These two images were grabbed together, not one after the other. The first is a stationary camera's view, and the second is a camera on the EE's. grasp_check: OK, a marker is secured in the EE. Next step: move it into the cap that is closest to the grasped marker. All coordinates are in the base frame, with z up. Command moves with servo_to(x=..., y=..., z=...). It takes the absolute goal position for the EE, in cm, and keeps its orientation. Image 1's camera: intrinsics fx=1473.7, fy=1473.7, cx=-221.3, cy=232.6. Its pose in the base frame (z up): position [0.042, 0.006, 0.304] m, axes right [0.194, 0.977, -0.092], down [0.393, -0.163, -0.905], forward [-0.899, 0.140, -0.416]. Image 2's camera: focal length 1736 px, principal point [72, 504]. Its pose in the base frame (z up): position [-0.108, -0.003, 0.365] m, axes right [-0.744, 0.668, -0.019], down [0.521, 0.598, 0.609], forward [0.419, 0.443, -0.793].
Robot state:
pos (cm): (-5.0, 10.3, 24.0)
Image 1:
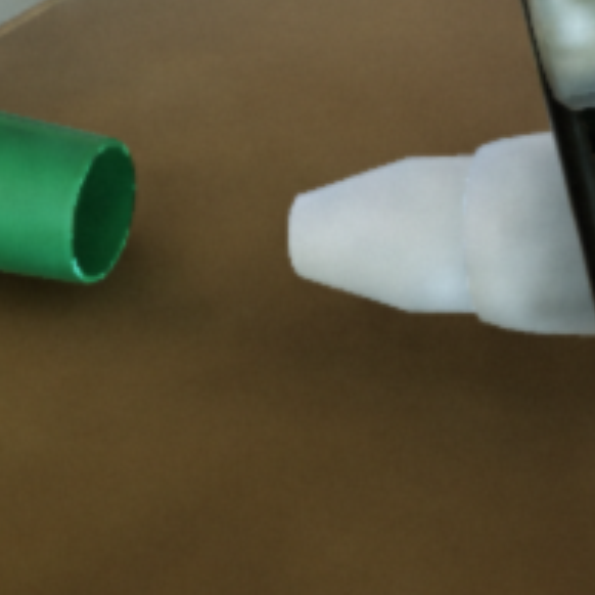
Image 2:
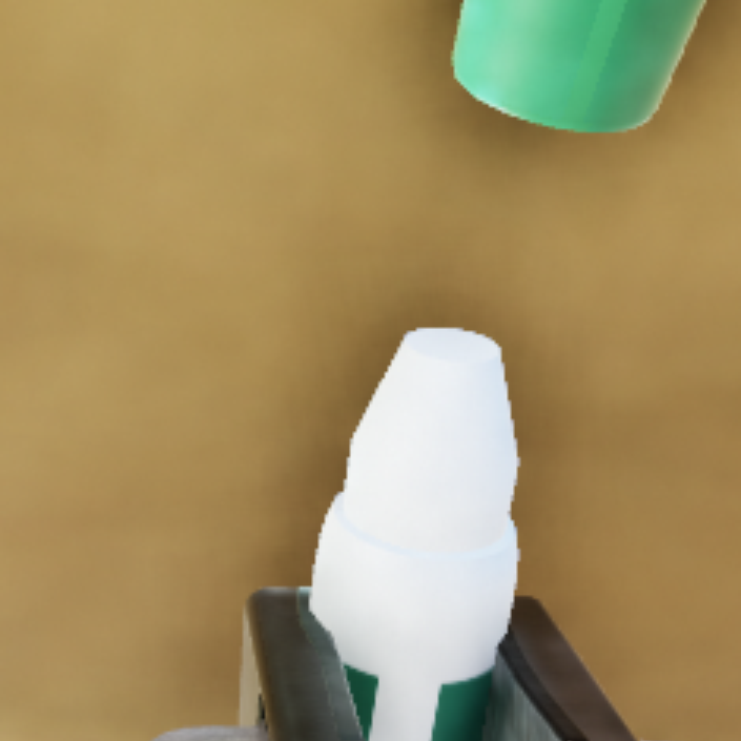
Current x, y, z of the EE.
(-5.0, 10.3, 24.0)
